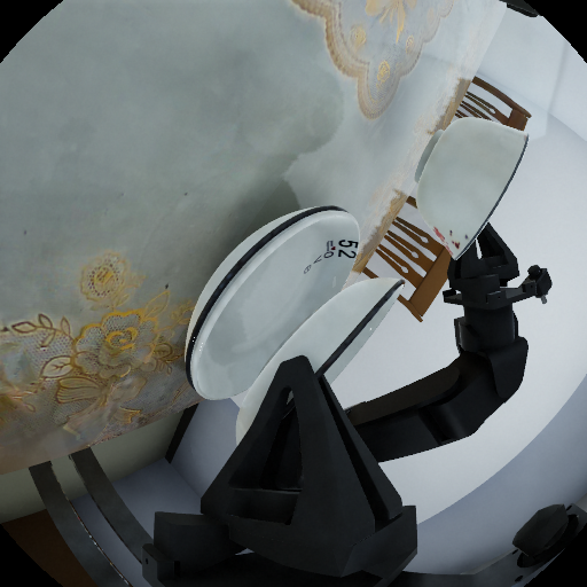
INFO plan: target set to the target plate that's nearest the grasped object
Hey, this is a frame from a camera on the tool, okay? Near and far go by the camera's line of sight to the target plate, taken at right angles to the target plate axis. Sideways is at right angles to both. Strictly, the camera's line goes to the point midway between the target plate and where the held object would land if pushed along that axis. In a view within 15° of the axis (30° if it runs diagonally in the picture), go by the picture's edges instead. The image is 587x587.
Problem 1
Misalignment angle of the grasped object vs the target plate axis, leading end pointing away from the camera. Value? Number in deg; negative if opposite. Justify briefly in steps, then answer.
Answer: If it were straight, the grasped object would be seen about 77° from end-on
It's seen about 78° from end-on
Its rear end leans 78 - 77 = 1° away from the camera, so its leading end points towards the camera
Answer: -1
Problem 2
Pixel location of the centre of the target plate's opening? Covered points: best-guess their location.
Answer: [291, 317]
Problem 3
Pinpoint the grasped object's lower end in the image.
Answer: [297, 348]
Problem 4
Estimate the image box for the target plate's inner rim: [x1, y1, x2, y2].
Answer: [198, 216, 358, 397]
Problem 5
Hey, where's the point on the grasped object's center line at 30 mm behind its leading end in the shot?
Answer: [326, 373]
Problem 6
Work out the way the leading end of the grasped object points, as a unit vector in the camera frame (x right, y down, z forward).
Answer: [-0.72, -0.59, 0.36]
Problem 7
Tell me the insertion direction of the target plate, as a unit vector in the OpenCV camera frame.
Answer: [-0.73, -0.58, 0.37]
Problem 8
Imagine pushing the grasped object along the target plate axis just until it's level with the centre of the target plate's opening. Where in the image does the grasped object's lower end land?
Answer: [281, 334]
